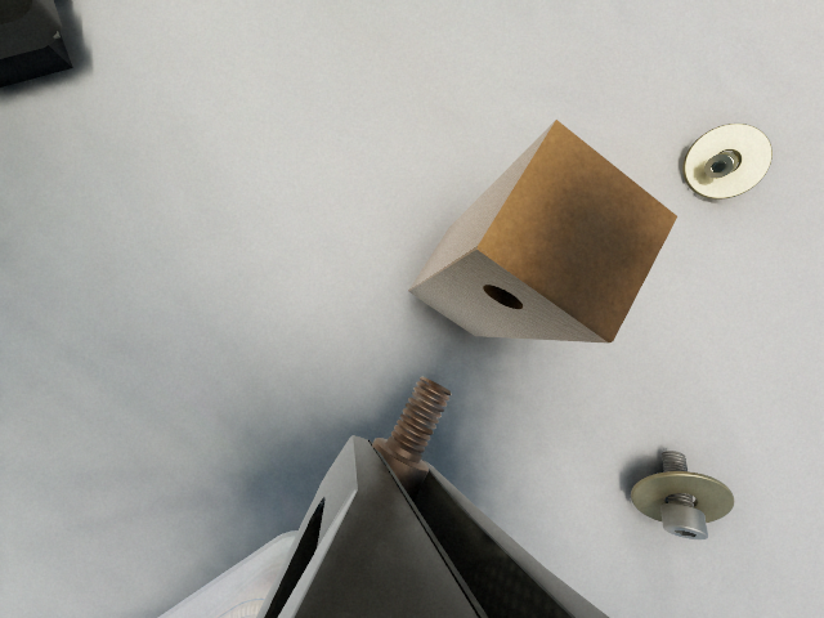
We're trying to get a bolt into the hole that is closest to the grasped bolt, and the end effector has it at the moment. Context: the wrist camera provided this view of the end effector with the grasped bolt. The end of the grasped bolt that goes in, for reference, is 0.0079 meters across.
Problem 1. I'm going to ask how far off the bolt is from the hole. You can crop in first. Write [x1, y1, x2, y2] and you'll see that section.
[300, 200, 680, 580]
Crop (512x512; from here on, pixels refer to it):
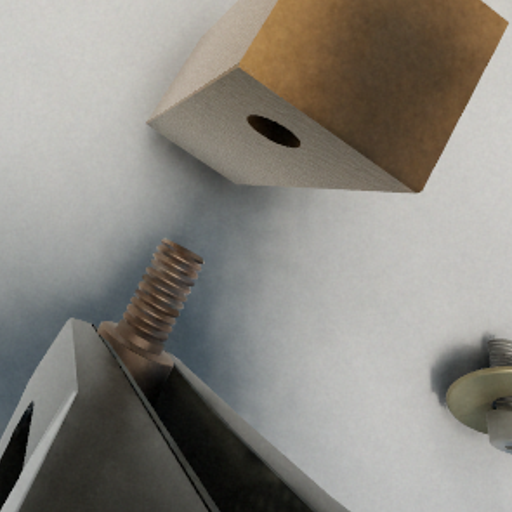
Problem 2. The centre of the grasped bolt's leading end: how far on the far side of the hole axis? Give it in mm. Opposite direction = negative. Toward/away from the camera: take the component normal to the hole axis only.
-3.4
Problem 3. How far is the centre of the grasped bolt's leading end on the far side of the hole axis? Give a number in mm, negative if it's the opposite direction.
-3.4
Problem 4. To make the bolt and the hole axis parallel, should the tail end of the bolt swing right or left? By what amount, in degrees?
Left, 5°
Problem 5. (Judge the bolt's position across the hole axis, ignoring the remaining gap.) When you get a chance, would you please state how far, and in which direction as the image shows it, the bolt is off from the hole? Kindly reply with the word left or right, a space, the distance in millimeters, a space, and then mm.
left 2.8 mm
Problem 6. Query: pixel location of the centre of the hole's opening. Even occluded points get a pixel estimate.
(273, 131)
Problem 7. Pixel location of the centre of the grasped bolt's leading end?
(184, 247)
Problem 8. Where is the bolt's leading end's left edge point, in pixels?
(162, 236)
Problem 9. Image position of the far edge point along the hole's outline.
(268, 139)
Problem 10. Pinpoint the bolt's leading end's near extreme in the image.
(184, 247)
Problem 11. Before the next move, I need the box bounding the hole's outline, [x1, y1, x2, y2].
[246, 114, 300, 148]
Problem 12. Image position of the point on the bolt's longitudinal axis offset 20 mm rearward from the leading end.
(125, 365)
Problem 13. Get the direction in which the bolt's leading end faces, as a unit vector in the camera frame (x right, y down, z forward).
[0.46, -0.87, 0.17]
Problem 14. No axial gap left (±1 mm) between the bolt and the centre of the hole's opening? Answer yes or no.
No
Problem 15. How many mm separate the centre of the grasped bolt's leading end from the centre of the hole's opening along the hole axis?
25.4 mm
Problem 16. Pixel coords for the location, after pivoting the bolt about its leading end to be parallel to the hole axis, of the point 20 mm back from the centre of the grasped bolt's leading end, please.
(117, 360)
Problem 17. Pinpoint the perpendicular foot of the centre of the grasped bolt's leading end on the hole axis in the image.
(198, 257)
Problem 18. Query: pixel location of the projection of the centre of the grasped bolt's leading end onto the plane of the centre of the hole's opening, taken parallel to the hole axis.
(261, 118)
